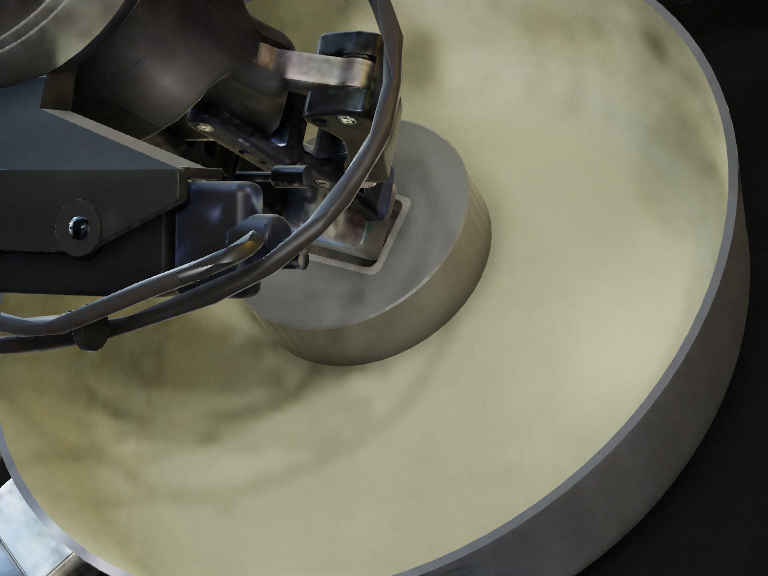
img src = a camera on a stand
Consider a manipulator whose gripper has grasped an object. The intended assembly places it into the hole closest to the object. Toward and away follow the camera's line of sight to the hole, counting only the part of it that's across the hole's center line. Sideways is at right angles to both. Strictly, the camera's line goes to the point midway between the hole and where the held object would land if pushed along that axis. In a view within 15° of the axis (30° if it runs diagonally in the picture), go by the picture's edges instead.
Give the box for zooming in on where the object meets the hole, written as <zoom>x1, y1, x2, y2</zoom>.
<zoom>260, 80, 490, 310</zoom>
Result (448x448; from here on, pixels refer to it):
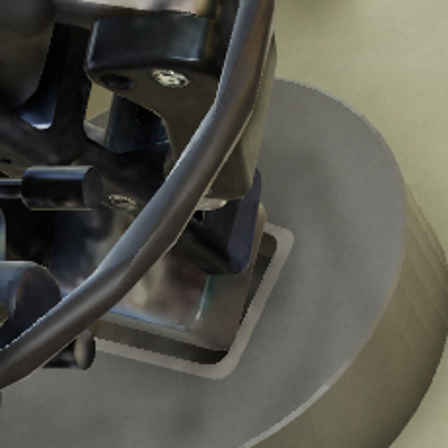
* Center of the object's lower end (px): (165, 246)
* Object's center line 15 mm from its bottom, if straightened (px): (134, 199)
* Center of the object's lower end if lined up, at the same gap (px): (151, 247)
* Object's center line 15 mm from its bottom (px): (129, 223)
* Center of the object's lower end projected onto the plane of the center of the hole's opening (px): (181, 271)
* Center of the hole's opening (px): (167, 271)
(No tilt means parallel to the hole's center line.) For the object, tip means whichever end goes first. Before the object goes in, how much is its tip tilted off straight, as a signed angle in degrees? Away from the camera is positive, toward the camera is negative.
+15°
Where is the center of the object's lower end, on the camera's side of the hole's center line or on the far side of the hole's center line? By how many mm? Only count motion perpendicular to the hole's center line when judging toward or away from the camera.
Camera's side, 1.9 mm
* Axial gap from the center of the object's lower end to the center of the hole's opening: 8.0 mm
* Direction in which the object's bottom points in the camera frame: [0.42, 0.25, 0.87]
